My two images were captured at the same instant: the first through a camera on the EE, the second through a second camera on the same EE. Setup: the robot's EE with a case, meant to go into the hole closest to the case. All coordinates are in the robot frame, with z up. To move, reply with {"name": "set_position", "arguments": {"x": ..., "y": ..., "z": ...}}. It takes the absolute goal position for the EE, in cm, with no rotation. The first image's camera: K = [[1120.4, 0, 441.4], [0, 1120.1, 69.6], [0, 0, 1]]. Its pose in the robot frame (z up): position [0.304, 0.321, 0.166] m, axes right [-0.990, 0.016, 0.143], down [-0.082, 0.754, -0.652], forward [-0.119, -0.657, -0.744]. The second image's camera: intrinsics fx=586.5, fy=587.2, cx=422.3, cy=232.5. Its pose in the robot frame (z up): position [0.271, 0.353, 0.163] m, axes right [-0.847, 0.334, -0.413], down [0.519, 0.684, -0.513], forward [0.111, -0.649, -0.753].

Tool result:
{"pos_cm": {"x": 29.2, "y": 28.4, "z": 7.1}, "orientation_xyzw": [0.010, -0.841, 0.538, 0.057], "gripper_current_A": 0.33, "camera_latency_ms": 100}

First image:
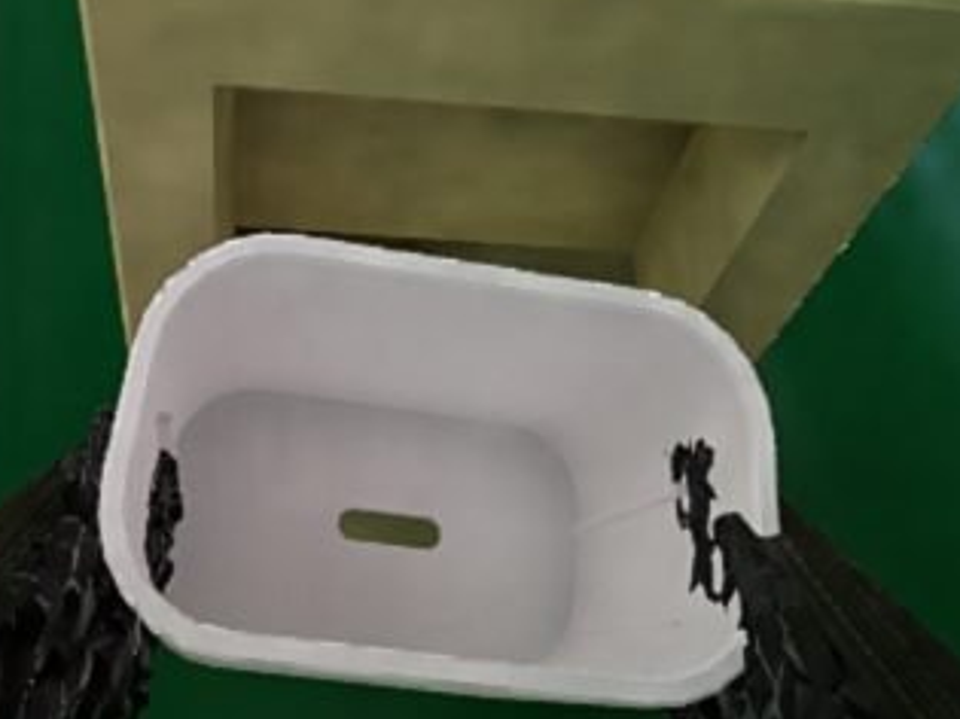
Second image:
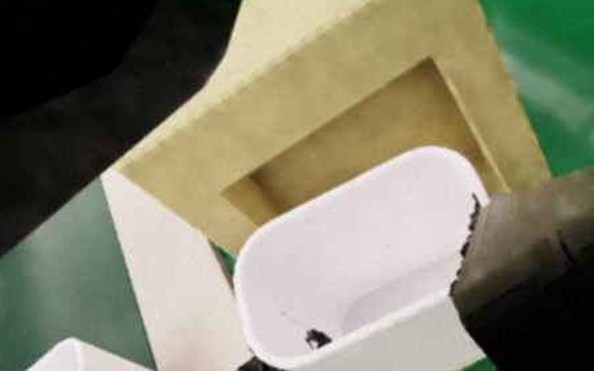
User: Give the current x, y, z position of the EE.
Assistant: {"x": 29.2, "y": 28.4, "z": 7.1}
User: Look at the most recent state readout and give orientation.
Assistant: [0.010, -0.841, 0.538, 0.057]
